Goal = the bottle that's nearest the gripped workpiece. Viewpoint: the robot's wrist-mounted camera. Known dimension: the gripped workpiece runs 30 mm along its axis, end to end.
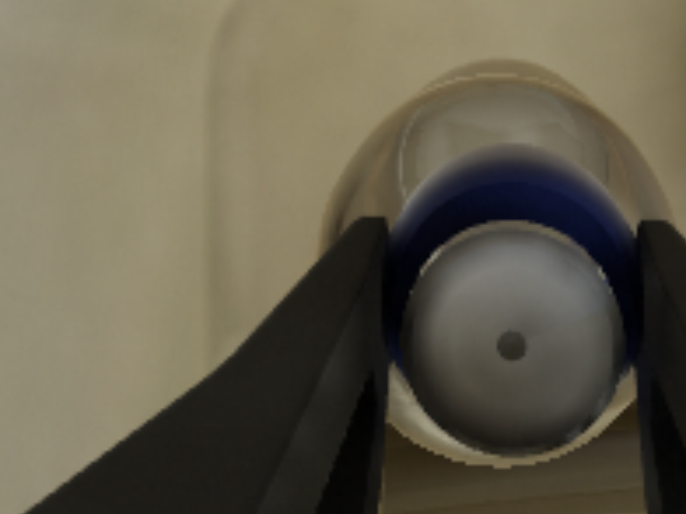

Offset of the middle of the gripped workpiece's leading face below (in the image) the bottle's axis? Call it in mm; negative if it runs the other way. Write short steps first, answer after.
Leading end at [511, 265], bottle at [494, 362]
Gap along the axis ≈ 4.9 mm
Pushed straight on, it lands at [511, 256]
Its miss has a component of 105.9 px up in the image
Scale that way ≈ 9.11 px/mm
Offset = 105.9 / 9.11 = 11.6 mm
Final answer: -11.6
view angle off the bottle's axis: 16°
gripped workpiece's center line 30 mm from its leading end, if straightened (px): [513, 342]
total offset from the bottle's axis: 11.8 mm
